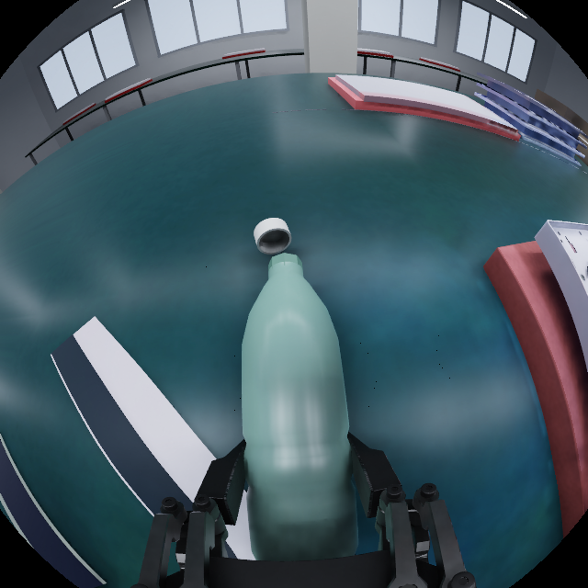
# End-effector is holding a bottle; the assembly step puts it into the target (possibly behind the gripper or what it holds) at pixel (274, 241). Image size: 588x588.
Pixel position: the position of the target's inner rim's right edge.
(289, 236)
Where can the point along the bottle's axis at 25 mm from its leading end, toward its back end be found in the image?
(286, 292)
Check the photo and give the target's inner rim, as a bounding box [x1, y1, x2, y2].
[259, 229, 289, 252]
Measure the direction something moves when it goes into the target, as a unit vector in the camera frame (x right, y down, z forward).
[-0.29, -0.81, 0.52]
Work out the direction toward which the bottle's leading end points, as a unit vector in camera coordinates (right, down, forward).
[-0.07, -0.86, 0.51]
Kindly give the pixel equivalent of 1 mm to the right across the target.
1.2
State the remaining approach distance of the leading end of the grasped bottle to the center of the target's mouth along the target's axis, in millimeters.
31.6 mm
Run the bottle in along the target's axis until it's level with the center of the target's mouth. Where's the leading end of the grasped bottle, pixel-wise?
(275, 235)
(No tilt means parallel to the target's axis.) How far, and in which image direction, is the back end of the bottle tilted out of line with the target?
13° to the left
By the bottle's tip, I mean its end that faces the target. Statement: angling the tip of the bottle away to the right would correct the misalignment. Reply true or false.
false
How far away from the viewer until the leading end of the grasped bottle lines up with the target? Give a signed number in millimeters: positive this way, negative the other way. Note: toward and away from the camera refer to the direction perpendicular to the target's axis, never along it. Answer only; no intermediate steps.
+6.9
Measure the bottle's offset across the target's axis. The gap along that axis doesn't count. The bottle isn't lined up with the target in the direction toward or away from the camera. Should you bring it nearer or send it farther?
Farther
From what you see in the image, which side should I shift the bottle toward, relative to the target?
The left
